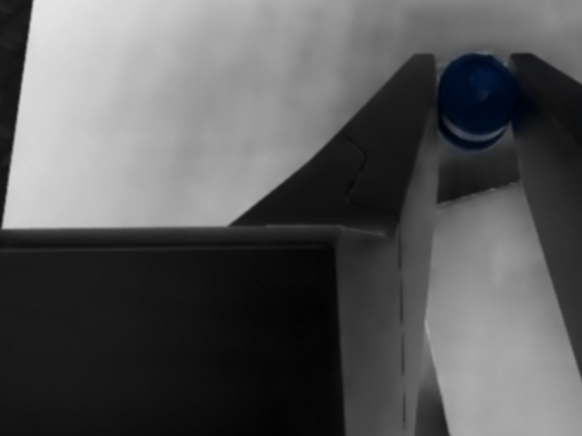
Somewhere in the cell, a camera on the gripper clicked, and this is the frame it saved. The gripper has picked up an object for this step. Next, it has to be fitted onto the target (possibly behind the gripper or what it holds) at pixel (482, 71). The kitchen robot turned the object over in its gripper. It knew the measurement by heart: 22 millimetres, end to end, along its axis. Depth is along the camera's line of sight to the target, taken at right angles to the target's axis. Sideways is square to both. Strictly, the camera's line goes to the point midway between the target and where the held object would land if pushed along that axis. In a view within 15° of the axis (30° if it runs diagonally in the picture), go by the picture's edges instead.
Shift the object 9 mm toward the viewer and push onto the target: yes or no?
No. That move goes the wrong way. Shift the object 9 mm away from the viewer. Then push it straight on.

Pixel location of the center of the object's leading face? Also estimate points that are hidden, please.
[469, 112]

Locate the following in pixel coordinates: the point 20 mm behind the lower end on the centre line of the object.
[481, 84]

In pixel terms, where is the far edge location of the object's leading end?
[481, 76]

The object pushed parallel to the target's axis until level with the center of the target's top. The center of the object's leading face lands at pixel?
[469, 115]
